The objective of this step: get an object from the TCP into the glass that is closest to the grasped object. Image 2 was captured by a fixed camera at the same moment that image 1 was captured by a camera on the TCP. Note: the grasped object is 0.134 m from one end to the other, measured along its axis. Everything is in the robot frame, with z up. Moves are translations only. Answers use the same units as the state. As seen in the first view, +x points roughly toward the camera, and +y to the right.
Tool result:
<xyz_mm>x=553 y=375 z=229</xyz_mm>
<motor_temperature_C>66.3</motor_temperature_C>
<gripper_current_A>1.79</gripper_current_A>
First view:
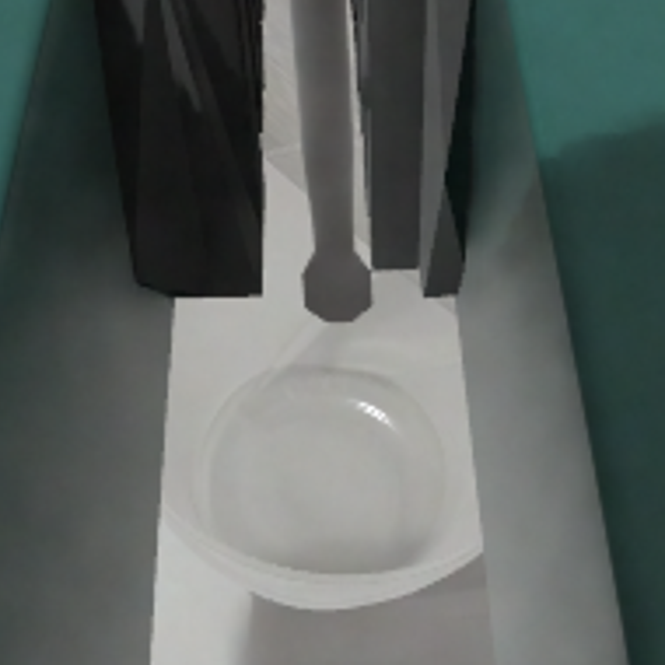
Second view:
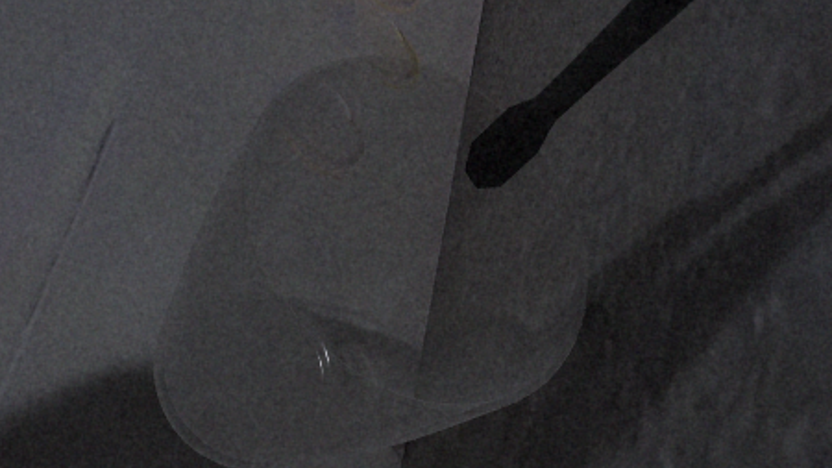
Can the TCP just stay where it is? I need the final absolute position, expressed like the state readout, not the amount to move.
x=553 y=375 z=229

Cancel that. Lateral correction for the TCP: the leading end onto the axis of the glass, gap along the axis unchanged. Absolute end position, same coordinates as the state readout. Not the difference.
x=553 y=376 z=229

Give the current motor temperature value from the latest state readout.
66.3 C
